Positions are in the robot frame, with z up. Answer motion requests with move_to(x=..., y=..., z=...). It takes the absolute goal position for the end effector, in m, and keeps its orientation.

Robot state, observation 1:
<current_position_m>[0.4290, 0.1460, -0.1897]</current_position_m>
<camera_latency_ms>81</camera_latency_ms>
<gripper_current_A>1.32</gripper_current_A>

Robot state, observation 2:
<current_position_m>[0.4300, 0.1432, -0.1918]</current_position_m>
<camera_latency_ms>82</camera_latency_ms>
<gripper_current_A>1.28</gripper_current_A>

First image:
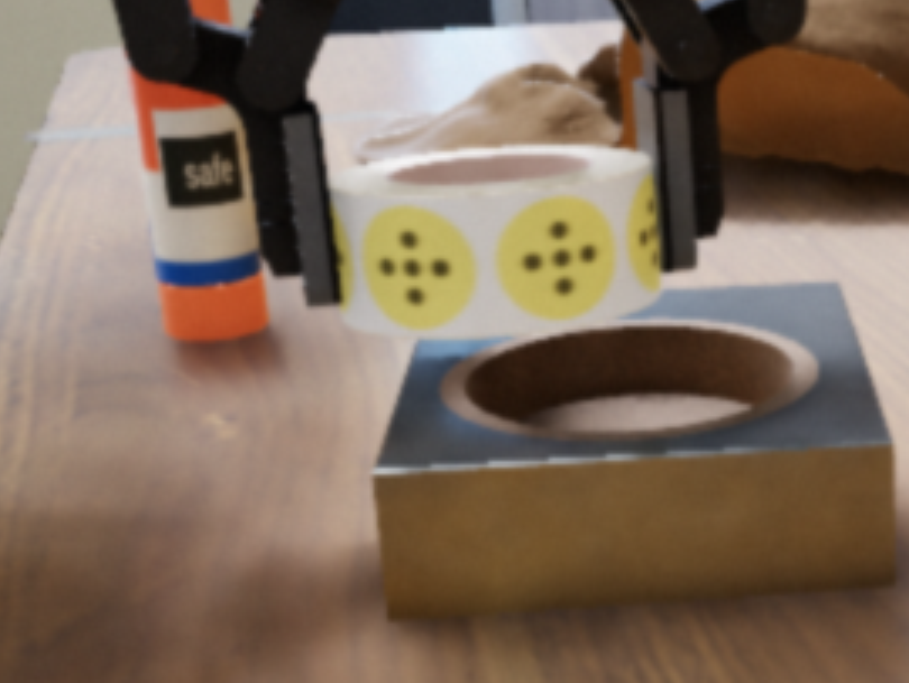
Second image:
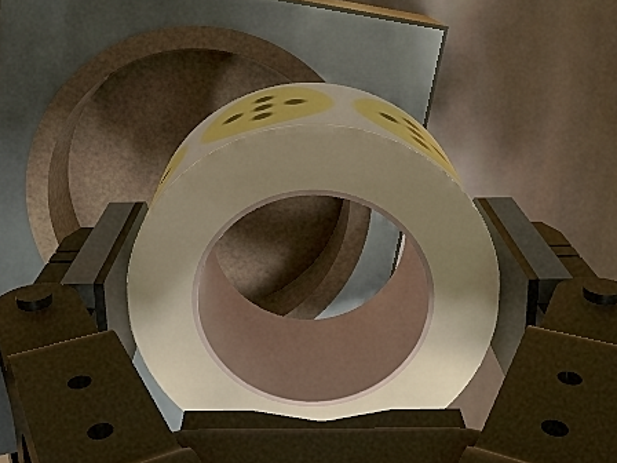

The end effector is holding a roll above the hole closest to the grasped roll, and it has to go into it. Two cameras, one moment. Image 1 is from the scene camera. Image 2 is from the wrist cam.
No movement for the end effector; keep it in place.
move_to(x=0.4300, y=0.1432, z=-0.1918)
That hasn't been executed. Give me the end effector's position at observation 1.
[0.4290, 0.1460, -0.1897]
